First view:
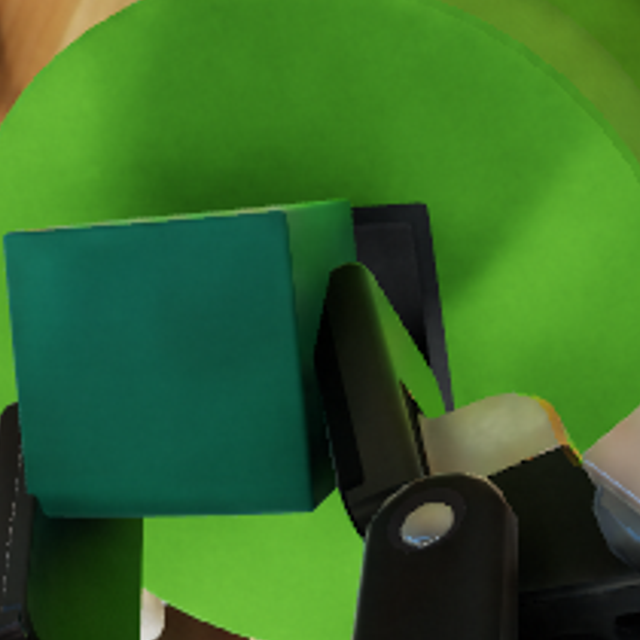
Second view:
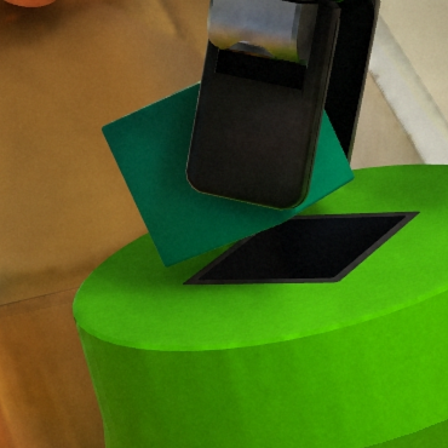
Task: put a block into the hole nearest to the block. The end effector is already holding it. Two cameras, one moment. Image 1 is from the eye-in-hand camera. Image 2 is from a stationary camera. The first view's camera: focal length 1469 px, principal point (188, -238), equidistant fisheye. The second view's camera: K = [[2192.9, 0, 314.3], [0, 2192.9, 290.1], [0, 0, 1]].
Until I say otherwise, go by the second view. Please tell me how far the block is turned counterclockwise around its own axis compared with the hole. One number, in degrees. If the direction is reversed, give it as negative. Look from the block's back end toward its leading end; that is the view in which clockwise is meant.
2
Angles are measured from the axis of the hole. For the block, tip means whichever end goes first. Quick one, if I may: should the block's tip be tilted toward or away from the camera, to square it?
Away
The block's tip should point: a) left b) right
a
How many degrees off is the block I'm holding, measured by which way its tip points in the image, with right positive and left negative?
11°
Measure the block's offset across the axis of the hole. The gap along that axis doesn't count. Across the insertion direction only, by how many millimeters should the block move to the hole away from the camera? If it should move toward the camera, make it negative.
+1.1 mm
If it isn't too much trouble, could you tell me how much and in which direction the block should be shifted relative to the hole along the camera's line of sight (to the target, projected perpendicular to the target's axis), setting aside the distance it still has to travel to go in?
1.1 mm away from the camera
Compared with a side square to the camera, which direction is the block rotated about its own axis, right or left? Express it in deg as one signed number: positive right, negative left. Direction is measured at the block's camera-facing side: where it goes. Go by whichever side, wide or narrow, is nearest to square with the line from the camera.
-35
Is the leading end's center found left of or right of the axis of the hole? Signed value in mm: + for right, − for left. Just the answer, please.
-6.5
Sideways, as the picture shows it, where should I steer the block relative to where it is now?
Further right
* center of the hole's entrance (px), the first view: (301, 347)
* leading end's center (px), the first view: (239, 335)
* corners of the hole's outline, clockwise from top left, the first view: (161, 233), (410, 221), (442, 457), (202, 457)
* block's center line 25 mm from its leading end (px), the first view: (165, 366)
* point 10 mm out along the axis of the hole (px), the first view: (275, 383)
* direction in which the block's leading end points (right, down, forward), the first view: [0.32, 0.24, 0.92]
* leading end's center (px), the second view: (261, 223)
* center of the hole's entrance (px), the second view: (302, 247)
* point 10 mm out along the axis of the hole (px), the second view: (290, 199)
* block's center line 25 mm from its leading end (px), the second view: (206, 102)
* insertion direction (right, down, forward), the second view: [0.22, 0.92, 0.34]
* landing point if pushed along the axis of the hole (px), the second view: (269, 257)
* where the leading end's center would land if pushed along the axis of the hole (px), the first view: (258, 312)
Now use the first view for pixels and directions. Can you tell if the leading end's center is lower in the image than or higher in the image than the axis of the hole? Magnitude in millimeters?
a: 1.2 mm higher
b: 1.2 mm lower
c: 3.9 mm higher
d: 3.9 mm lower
c
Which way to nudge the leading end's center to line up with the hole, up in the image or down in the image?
down
